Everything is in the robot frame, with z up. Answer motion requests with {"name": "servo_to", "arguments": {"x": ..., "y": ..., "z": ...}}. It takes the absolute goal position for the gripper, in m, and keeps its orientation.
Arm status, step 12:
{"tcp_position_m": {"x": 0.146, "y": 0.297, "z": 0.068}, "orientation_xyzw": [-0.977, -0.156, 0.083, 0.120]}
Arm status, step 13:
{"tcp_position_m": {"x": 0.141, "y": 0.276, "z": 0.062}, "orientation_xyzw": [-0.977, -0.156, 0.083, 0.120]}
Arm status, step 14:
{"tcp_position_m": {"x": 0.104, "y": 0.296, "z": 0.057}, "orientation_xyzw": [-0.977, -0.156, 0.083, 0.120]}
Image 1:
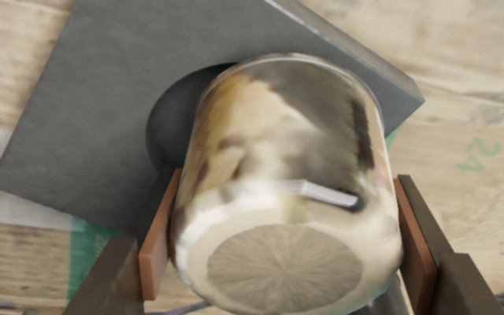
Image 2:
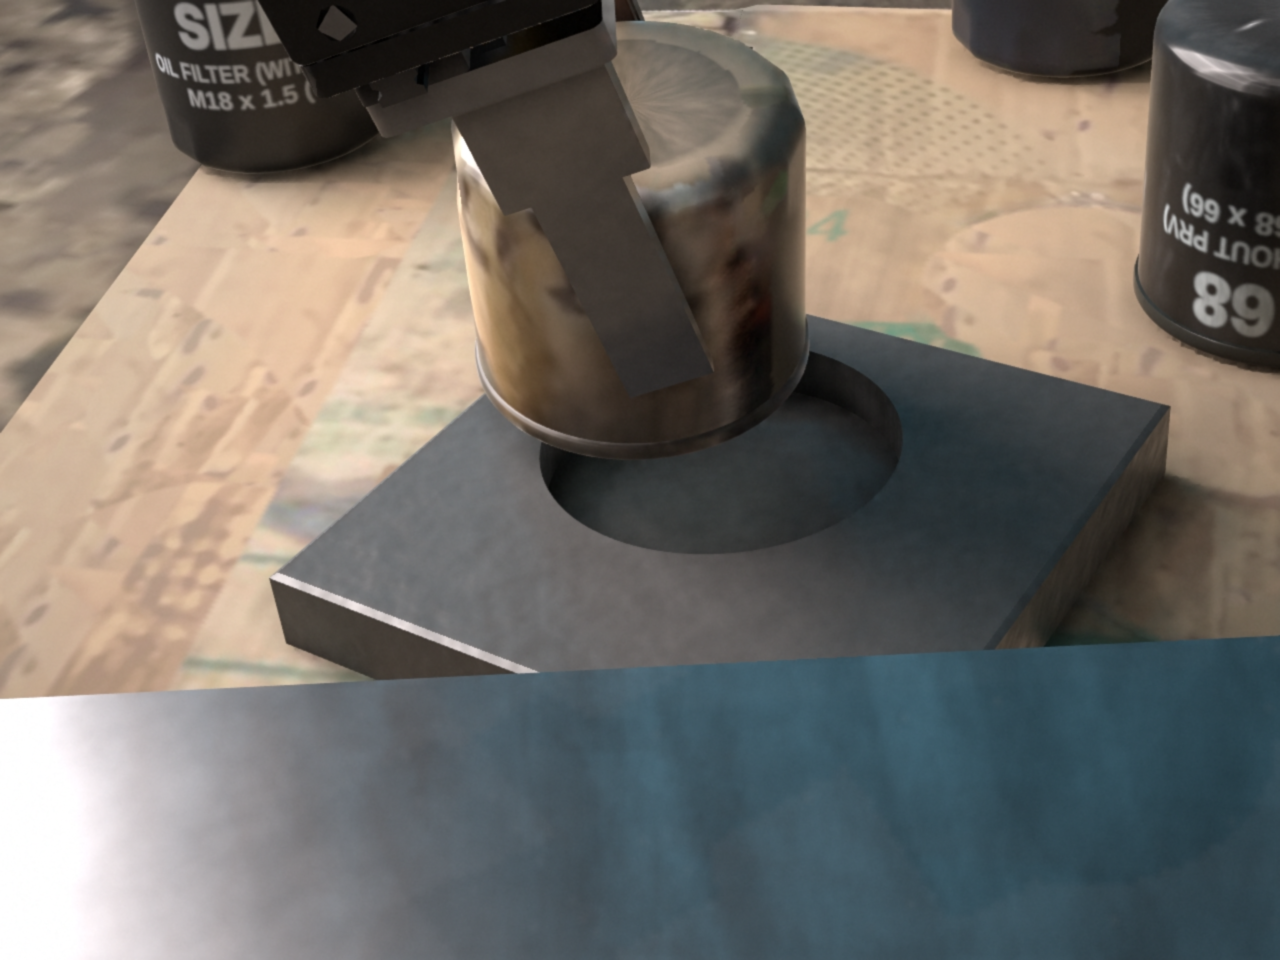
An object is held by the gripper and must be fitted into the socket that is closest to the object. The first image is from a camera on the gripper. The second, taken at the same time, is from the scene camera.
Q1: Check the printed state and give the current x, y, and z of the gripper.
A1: {"x": 0.104, "y": 0.296, "z": 0.057}
